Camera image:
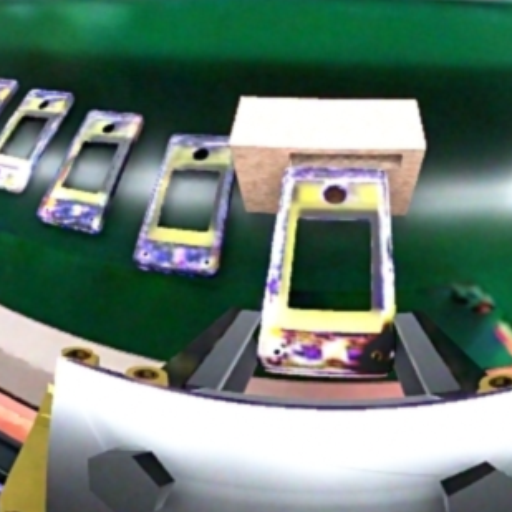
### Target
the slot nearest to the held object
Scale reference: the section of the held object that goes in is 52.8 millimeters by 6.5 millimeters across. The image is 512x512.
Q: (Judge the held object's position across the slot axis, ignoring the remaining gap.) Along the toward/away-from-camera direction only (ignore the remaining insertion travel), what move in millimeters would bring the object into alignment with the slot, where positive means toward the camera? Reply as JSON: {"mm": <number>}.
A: {"mm": 5.2}
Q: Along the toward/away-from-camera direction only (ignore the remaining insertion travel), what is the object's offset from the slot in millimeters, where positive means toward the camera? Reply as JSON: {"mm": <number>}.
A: {"mm": -5.2}
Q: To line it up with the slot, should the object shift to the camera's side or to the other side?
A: the camera's side
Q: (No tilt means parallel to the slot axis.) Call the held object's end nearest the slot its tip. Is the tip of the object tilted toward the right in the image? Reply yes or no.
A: yes
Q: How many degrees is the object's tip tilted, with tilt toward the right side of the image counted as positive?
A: 2°
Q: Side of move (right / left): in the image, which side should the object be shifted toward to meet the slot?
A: Right
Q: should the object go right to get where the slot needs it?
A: yes
